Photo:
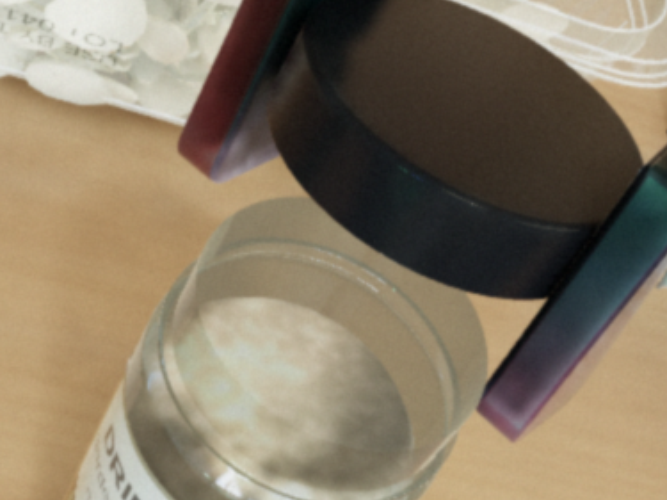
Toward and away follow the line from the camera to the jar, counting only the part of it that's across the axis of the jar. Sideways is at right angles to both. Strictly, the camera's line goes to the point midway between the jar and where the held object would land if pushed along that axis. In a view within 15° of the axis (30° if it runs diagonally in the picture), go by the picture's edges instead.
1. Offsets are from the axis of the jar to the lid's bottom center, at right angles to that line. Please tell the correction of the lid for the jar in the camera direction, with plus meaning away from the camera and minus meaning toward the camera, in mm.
-19.6 mm
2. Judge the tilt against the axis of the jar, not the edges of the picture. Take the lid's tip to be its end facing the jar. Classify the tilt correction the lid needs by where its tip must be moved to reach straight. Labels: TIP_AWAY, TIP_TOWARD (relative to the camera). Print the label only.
TIP_AWAY
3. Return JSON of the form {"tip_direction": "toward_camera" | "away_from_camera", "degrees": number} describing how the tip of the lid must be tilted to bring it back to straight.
{"tip_direction": "away_from_camera", "degrees": 8}
